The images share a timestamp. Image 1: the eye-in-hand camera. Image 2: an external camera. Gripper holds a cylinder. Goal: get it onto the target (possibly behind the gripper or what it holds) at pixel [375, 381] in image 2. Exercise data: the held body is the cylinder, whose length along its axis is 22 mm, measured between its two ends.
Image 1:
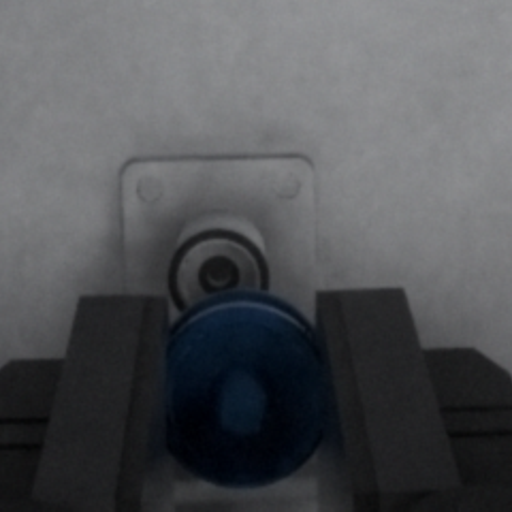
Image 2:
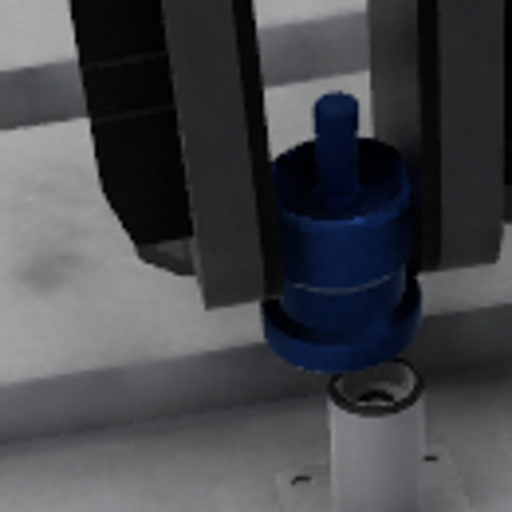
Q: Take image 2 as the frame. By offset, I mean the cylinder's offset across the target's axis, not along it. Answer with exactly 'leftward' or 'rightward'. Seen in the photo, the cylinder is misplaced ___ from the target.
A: leftward

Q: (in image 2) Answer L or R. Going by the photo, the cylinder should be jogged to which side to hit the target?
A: R

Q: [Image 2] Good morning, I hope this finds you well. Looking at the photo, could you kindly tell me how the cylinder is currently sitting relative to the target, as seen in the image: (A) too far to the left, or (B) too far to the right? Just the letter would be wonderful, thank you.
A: A

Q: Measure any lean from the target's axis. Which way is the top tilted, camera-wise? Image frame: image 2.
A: Toward the camera.

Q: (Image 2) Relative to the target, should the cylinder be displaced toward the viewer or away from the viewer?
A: Toward the viewer
